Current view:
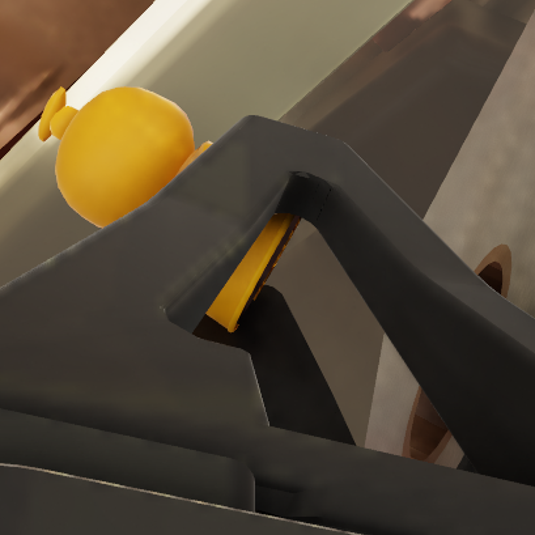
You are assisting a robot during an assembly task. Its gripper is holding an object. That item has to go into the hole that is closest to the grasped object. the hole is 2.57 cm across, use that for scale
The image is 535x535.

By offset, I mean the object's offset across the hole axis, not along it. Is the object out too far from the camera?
Yes
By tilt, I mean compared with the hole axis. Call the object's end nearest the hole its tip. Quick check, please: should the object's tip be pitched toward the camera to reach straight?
No
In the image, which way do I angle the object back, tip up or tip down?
Tip up
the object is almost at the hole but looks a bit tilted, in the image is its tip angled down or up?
its tip is angled down.
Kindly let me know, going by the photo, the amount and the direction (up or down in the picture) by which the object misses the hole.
Up, 2.1 mm
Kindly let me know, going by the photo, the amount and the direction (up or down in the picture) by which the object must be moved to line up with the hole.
Down, 2.1 mm
